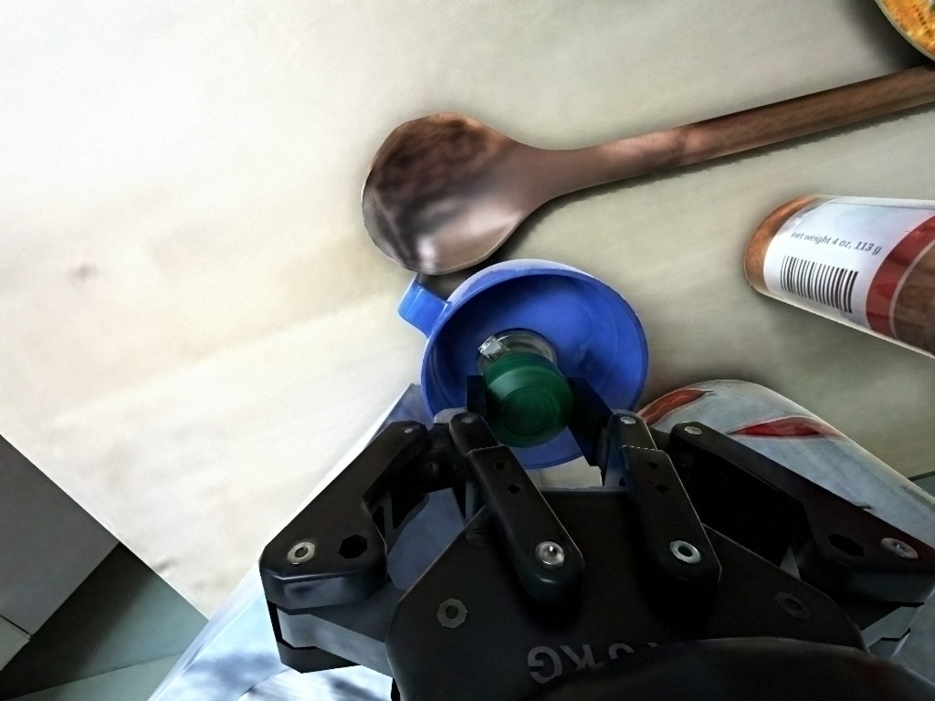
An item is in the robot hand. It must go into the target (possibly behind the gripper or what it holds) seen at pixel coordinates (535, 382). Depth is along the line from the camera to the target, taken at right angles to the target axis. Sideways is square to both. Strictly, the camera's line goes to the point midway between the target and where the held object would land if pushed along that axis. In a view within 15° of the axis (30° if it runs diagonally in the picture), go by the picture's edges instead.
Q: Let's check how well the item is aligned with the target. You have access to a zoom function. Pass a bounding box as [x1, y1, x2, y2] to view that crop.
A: [250, 140, 730, 620]
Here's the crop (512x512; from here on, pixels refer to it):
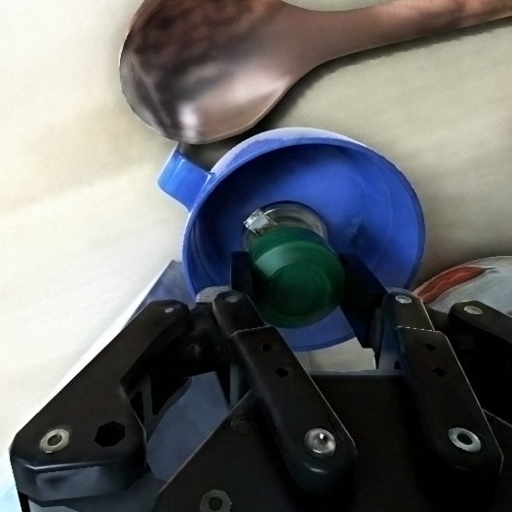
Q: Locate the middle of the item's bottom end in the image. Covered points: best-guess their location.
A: (289, 268)
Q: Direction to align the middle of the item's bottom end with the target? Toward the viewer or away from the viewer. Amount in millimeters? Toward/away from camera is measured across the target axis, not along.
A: 0.2 mm toward
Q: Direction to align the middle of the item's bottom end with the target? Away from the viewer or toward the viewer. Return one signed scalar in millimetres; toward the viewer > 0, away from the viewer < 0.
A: 0.2
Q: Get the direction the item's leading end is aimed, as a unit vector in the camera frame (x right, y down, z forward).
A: [-0.03, -0.38, 0.92]
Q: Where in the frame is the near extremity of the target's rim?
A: (265, 153)
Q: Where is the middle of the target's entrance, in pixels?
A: (304, 259)
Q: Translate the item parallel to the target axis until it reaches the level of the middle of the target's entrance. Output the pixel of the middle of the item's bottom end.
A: (288, 265)
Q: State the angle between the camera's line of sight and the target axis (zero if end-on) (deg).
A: 32
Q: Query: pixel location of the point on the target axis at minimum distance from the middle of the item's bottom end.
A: (305, 262)
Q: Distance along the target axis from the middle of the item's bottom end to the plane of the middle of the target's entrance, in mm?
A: 2.8 mm
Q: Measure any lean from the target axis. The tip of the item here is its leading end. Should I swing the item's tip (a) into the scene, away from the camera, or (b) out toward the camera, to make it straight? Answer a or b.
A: b
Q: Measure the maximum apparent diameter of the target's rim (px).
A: 236
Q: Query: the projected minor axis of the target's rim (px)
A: 200
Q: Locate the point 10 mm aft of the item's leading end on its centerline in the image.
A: (293, 280)
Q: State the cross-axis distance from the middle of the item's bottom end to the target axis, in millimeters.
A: 7.7
